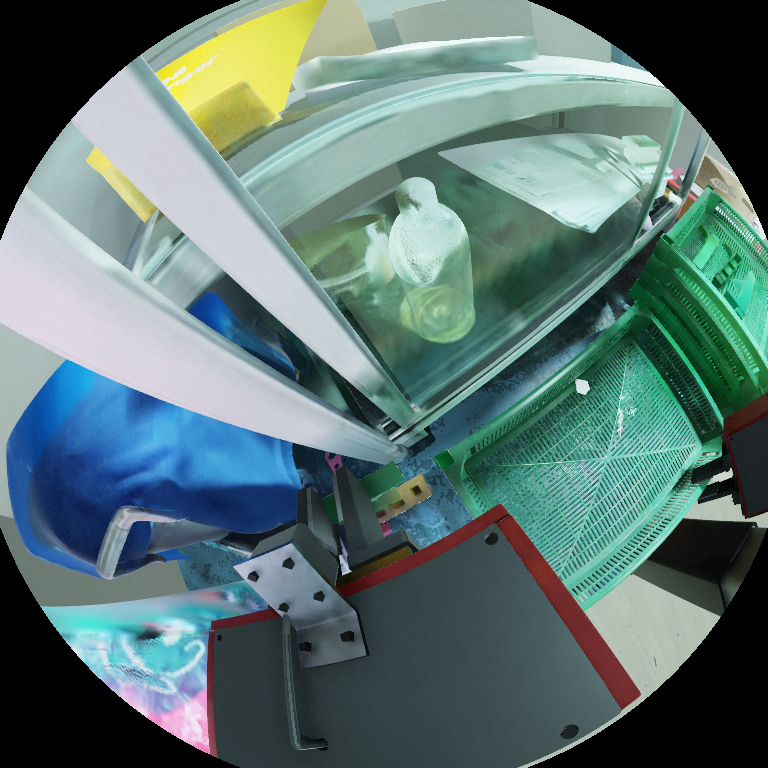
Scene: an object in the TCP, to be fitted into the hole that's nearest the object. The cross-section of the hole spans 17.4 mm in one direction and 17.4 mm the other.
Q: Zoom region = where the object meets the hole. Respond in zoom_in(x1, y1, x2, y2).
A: zoom_in(340, 440, 440, 540)
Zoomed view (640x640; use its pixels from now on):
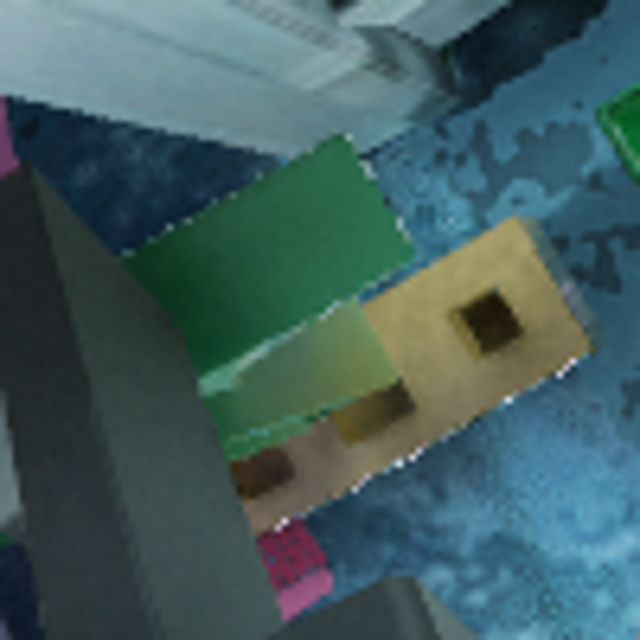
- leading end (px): [341, 355]
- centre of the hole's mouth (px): [362, 393]
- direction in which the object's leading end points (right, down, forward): [0.20, 0.34, 0.92]
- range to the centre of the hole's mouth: 38.8 cm
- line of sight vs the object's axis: 10 deg
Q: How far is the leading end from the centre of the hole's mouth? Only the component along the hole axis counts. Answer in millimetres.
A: Can't tell exactly when looking along the axis: about 0 to 35 mm. A side view would settle it.
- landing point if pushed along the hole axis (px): [368, 350]
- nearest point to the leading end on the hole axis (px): [334, 401]
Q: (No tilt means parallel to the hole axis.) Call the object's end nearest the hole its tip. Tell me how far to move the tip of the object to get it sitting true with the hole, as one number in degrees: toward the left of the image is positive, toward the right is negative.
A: -5°
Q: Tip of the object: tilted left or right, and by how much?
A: Left by 5°
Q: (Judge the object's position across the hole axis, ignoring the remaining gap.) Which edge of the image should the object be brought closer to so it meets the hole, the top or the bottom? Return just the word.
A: bottom
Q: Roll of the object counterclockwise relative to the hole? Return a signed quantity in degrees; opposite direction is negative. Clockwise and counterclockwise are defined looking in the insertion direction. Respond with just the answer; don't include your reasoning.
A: 0
